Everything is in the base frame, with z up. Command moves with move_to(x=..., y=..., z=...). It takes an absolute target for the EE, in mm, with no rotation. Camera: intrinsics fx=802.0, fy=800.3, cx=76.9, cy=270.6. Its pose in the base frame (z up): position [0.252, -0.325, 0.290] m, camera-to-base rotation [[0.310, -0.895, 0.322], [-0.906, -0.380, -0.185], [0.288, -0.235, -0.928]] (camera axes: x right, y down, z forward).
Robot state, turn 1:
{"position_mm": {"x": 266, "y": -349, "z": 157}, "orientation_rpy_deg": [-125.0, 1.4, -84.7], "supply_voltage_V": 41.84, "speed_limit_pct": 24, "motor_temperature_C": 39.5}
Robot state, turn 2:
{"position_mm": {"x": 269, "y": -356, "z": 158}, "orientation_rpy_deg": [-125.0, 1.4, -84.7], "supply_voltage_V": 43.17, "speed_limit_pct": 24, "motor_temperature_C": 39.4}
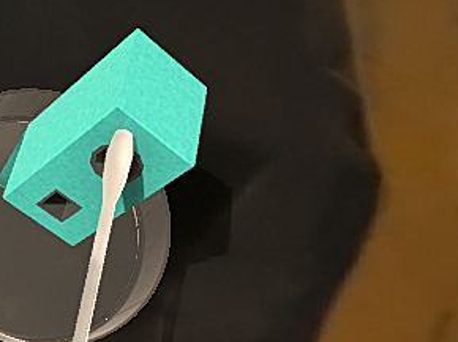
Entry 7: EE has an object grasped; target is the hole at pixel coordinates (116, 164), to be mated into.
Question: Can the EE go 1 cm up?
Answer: move_to(x=269, y=-356, z=168)
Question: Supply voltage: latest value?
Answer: 43.17 V
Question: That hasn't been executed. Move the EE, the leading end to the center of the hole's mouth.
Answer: move_to(x=266, y=-358, z=149)
